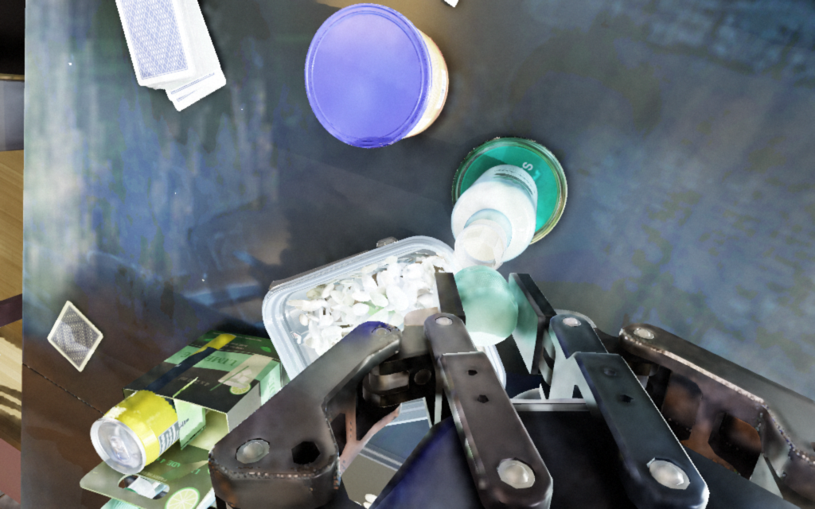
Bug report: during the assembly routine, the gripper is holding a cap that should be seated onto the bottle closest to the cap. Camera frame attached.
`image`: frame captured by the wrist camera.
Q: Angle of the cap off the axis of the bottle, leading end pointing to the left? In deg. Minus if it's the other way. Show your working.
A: Leading end at (476, 292)
20 mm back along its center line: (485, 317)
If it were straight, that would be at (468, 313)
The difference has a component of 16.9 px to the right
At about 2.77 px/mm, that's 16.9 / 2.77 = 6.1 mm
Its rear end leans asin(6.1 / 20) = 18° that way, so its leading end points to the left
Answer: 18
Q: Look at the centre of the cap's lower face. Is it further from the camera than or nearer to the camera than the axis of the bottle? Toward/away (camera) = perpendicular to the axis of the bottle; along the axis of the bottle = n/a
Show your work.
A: Leading end at (476, 292), bottle at (475, 259)
Gap along the axis ≈ 14.8 mm
Pushed straight on, it lands at (481, 280)
Its miss has a component of 16.9 px further from the camera
Scale that way ≈ 2.12 px/mm
Offset = 16.9 / 2.12 = 8.0 mm
Answer: Further
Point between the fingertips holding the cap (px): (478, 295)
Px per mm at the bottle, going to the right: 2.3
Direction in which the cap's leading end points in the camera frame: [-0.01, -0.37, 0.93]
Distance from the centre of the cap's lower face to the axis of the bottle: 9.9 mm
